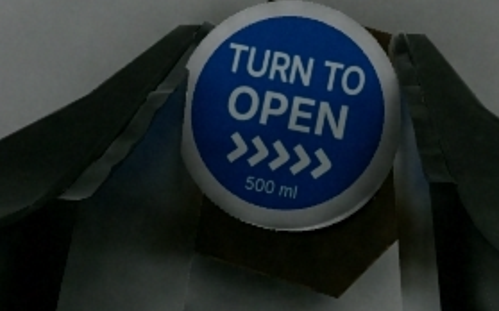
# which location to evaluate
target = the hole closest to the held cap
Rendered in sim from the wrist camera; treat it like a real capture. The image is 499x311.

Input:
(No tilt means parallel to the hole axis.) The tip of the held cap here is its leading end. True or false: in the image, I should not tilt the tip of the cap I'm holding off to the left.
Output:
False
